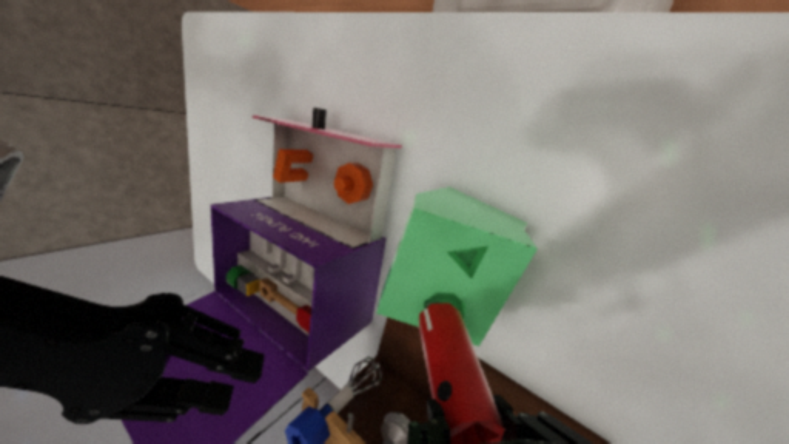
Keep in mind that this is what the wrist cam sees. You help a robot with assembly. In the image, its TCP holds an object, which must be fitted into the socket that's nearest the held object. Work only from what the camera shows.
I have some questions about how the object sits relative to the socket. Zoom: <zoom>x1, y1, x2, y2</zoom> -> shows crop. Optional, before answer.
<zoom>310, 164, 590, 444</zoom>
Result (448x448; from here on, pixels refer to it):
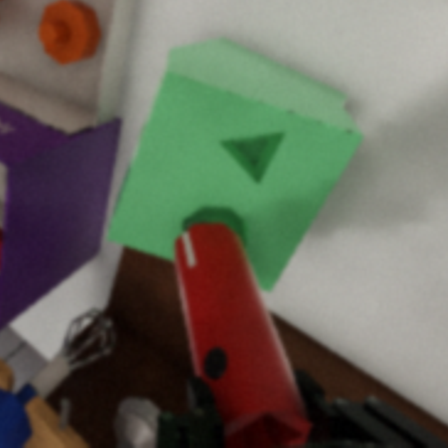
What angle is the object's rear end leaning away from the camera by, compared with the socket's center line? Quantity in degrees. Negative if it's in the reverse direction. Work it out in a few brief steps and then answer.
Leading end at [200, 227]
50 mm back along its center line: [223, 306]
If it were straight, that would be at [202, 300]
The difference has a component of 6.7 px further from the camera
At about 1.65 px/mm, that's 6.7 / 1.65 = 4.1 mm
Its rear end leans asin(4.1 / 50) = 5° that way, so its leading end points nearer to the camera
Answer: +5
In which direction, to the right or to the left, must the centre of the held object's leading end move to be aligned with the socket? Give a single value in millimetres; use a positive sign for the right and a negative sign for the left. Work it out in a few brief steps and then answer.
Leading end at [200, 227], socket at [214, 233]
Gap along the axis ≈ 2.6 mm
Pushed straight in, it lands at [200, 224]
Its miss has a component of 14.0 px to the left
Scale that way ≈ 1.8 px/mm
Offset = 14.0 / 1.8 = 7.8 mm
Answer: +7.8
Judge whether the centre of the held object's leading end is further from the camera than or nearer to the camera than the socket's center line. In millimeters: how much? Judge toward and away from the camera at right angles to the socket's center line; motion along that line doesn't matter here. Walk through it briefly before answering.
Leading end at [200, 227], socket at [214, 233]
Gap along the axis ≈ 2.6 mm
Pushed straight in, it lands at [200, 224]
Its miss has a component of 9.2 px nearer to the camera
Scale that way ≈ 1.44 px/mm
Offset = 9.2 / 1.44 = 6.4 mm
Answer: Nearer, 6.4 mm
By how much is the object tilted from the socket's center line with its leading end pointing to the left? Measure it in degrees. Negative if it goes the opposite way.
+10
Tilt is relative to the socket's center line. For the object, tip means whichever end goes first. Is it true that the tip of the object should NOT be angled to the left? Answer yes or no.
yes
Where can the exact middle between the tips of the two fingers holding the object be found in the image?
[247, 398]
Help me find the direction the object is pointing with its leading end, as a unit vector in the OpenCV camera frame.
[-0.07, -0.44, 0.89]
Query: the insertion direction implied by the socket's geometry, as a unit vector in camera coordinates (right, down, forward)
[0.12, -0.39, 0.91]
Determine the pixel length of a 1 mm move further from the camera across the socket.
1.4
